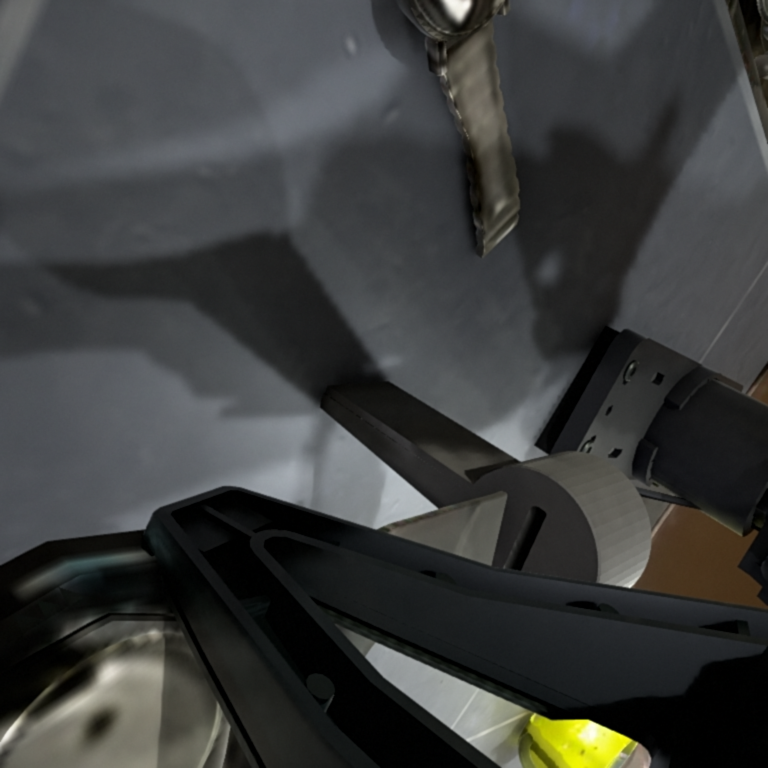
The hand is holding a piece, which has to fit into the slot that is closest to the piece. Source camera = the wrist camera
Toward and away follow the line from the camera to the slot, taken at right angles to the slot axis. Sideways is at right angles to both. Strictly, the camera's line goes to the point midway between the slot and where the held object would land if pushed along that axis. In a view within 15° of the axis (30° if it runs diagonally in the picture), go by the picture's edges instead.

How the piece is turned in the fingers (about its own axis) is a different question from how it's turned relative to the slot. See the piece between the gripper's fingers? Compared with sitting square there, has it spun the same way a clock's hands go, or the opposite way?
It has spun the opposite way to a clock's hands, by 15°.

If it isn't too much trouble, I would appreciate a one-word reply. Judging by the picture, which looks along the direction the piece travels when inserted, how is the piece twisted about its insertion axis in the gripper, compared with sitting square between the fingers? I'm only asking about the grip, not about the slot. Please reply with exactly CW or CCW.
CCW

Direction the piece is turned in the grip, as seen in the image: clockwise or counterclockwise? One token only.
counterclockwise

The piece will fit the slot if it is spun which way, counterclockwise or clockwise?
clockwise

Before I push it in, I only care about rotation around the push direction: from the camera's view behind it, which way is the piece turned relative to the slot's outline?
Counterclockwise

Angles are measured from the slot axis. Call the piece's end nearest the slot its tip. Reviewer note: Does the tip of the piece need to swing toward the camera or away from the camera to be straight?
The tip needs to swing 4° toward the camera.

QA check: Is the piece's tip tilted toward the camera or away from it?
The tip is tilted 4° away from the camera.

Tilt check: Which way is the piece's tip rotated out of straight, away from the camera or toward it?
The tip is rotated 4° away from the camera.

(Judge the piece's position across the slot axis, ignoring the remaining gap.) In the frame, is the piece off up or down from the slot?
up
